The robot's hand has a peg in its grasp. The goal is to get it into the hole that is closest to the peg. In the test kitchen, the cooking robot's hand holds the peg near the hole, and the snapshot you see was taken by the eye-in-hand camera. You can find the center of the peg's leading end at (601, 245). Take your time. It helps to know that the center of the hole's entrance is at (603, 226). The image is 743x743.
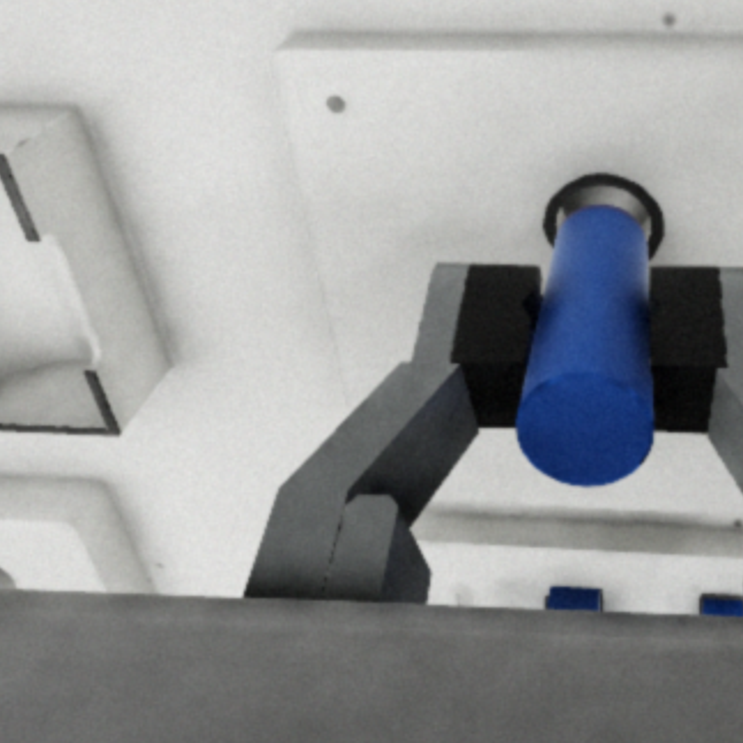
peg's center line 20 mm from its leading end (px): (595, 304)
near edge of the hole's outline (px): (607, 185)
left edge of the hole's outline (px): (556, 221)
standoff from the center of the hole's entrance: 0.0060 m
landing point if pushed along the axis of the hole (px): (603, 226)
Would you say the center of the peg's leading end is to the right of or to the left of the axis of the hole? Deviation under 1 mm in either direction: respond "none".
none
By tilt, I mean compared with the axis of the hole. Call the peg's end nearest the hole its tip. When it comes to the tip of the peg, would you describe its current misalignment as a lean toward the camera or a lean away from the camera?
Away
